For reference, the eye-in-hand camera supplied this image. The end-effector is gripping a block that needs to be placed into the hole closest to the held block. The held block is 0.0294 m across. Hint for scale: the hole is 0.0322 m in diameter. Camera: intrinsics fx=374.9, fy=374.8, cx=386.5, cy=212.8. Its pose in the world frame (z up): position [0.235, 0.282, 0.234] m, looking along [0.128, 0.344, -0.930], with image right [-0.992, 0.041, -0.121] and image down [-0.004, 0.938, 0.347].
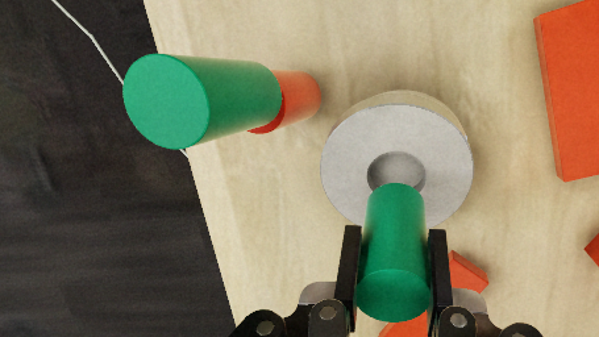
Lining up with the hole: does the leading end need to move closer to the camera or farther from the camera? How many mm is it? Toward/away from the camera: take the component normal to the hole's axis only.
Closer, 4.0 mm
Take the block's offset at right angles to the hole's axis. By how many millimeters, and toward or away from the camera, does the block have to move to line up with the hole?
4.0 mm toward the camera.
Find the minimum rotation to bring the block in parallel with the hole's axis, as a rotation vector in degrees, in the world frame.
[-2, 0, 0]
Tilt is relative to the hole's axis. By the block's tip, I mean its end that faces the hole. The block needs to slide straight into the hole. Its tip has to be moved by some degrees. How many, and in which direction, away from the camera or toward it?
2 degrees, toward the camera.
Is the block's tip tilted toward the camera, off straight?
No.
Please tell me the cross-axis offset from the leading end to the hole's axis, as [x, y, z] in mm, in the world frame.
[-0.4, -3.8, 1.2]
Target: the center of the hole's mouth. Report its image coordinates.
[396, 177]
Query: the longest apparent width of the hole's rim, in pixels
59 px
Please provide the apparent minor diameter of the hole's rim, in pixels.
50 px
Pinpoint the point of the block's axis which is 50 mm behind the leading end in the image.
[393, 279]
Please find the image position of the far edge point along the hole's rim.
[395, 201]
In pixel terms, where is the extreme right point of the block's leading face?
[424, 207]
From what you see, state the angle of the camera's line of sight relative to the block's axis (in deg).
35 degrees
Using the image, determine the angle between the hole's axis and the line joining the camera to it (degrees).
33 degrees
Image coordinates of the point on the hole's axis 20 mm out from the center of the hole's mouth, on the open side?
[396, 199]
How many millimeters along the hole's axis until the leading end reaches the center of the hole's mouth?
21.2 mm
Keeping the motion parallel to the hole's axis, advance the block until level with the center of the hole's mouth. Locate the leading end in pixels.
[396, 183]
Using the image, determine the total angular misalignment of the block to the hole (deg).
2 degrees
